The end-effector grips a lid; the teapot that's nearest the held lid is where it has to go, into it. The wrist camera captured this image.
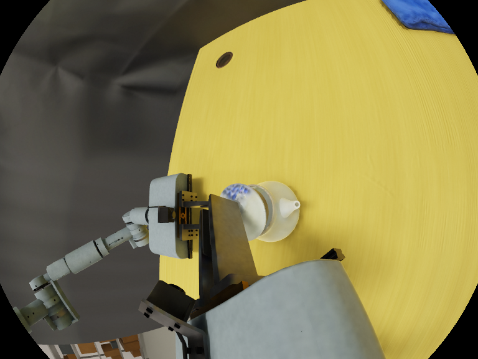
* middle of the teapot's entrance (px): [249, 210]
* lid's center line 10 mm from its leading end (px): [242, 211]
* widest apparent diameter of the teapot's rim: 50 px
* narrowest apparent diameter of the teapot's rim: 41 px
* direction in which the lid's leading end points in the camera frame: [0.60, -0.08, 0.80]
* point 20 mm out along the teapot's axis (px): [239, 210]
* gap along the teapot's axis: 0.75 cm
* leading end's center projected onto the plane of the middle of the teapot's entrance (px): [251, 210]
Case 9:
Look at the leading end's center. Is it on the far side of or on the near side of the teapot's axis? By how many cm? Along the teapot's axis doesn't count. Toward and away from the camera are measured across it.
0.26 cm to the near side
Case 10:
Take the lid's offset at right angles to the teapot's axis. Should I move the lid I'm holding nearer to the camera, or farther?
I should move it farther.
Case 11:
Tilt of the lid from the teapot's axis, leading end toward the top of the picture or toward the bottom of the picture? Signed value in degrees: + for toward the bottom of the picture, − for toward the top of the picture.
-14
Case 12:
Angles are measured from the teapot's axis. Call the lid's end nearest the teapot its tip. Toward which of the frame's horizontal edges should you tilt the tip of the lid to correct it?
Toward the bottom edge
